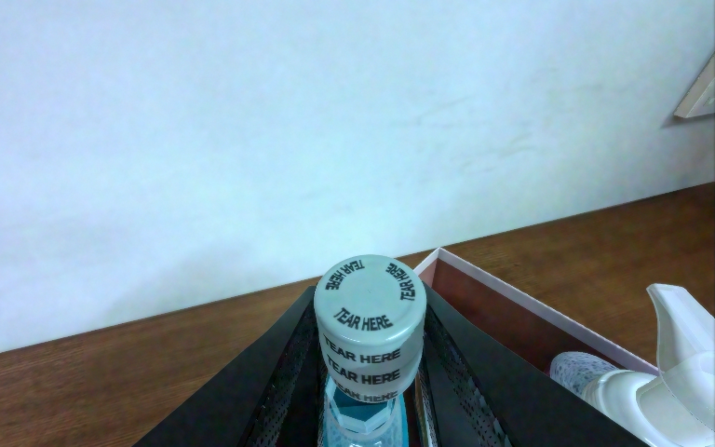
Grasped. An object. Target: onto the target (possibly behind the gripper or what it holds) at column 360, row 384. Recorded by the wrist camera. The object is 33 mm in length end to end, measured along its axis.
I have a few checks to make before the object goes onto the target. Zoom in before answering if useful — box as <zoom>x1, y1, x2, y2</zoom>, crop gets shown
<zoom>230, 197, 480, 447</zoom>
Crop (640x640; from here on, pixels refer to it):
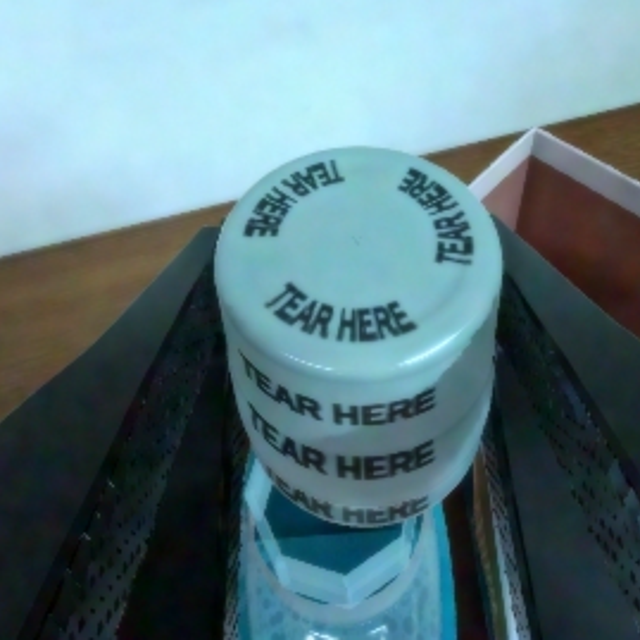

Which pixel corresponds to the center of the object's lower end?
x=363, y=398

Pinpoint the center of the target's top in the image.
x=334, y=480

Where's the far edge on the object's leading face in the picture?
x=353, y=297

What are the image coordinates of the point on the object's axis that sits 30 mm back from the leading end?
x=356, y=253

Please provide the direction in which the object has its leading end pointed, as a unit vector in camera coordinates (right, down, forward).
[0.06, 0.81, 0.59]

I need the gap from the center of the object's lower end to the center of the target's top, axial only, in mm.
18.4 mm

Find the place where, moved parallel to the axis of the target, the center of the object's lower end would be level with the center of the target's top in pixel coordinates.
x=365, y=453

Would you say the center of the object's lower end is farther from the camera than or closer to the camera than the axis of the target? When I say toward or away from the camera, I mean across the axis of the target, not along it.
Farther

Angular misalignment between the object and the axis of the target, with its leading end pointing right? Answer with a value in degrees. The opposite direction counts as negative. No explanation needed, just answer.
0

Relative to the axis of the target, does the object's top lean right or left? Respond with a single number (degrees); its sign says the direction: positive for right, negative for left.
0

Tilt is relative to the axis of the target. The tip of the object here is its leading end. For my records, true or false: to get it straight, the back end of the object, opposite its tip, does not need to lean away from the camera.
True
